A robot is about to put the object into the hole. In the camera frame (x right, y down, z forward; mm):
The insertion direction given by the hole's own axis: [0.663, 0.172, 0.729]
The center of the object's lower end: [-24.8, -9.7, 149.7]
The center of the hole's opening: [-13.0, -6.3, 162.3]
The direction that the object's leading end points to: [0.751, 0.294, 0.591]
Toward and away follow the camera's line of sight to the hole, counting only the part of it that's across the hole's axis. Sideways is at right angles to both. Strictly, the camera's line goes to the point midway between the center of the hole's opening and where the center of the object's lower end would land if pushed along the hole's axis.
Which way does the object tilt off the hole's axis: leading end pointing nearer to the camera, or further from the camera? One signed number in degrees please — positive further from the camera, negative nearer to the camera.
-10.5
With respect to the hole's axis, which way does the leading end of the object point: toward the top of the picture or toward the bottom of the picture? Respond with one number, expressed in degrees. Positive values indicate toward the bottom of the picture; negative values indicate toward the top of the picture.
5.3
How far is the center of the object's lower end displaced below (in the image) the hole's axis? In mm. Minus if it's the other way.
-0.3
